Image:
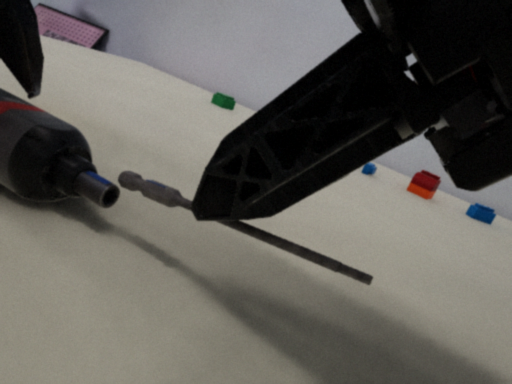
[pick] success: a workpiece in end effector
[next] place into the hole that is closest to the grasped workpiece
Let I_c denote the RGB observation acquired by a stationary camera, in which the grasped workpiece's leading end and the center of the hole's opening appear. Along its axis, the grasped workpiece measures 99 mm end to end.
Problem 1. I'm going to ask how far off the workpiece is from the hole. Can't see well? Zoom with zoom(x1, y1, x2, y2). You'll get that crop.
zoom(70, 120, 190, 240)
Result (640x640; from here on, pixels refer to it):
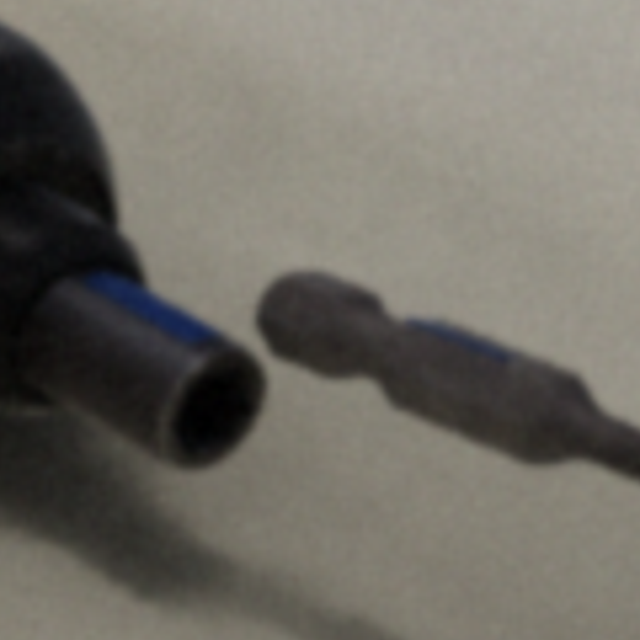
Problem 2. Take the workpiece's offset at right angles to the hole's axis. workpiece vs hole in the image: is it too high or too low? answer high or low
high
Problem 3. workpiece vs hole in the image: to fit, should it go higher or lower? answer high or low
low
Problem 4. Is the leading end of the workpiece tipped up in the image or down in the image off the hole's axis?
down
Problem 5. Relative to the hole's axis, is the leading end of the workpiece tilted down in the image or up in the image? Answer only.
down
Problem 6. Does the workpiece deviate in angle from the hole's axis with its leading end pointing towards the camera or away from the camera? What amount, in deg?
4° away
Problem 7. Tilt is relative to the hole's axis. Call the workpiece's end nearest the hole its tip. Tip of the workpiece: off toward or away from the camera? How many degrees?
Away, 4°
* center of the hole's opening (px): [215, 411]
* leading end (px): [284, 307]
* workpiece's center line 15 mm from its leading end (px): [440, 372]
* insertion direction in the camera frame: [-0.85, -0.42, 0.31]
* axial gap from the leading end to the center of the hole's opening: 2 mm
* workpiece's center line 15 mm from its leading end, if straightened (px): [437, 393]
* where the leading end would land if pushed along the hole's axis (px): [268, 298]
